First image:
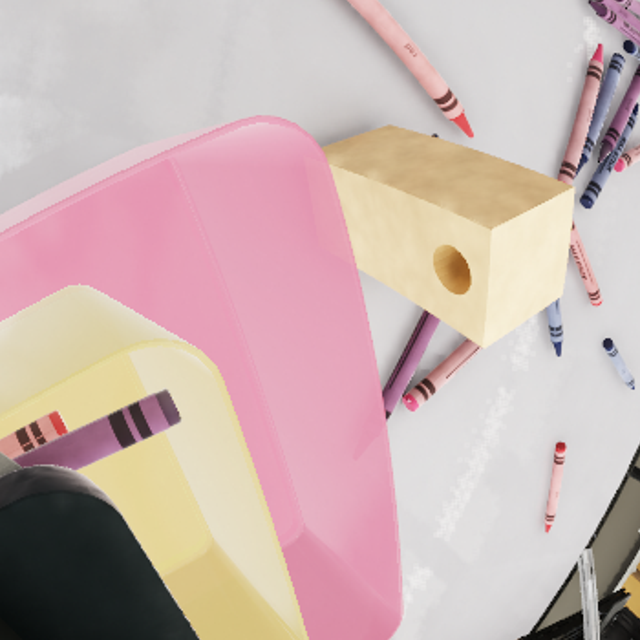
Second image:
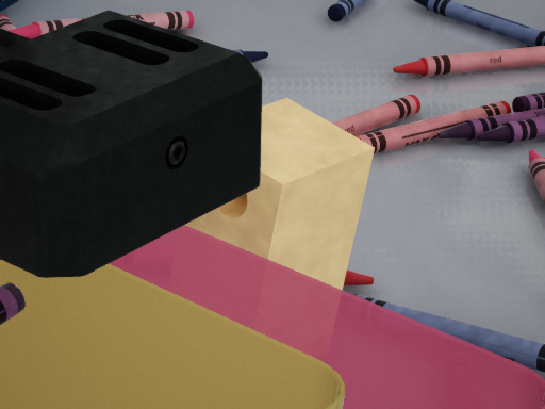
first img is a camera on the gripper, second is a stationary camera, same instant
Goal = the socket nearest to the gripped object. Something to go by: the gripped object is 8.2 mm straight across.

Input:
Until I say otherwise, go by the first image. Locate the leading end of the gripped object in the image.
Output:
(175, 404)

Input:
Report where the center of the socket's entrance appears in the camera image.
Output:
(451, 269)

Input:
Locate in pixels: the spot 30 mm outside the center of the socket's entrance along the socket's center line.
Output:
(365, 316)

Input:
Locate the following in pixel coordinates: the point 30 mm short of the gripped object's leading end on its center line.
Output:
(49, 461)

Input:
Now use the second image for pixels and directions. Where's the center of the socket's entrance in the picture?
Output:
(229, 194)

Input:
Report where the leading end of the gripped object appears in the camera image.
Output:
(15, 295)

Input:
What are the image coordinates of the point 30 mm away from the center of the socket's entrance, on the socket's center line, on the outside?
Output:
(152, 225)

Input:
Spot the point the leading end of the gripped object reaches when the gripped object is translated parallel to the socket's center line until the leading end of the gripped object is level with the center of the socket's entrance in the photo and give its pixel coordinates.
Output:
(229, 209)

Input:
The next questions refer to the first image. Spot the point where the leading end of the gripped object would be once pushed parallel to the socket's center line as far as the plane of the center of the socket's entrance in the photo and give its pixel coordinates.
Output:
(440, 266)

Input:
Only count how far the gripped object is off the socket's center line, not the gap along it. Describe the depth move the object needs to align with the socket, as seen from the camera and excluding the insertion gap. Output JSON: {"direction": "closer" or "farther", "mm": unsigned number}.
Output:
{"direction": "closer", "mm": 3.8}

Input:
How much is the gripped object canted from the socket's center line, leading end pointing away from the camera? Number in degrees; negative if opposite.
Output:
-9

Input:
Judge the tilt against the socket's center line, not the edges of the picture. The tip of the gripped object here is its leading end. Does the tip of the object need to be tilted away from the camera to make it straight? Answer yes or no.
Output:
yes

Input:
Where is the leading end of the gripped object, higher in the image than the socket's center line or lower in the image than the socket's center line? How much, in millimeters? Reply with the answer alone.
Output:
Higher, 2.1 mm
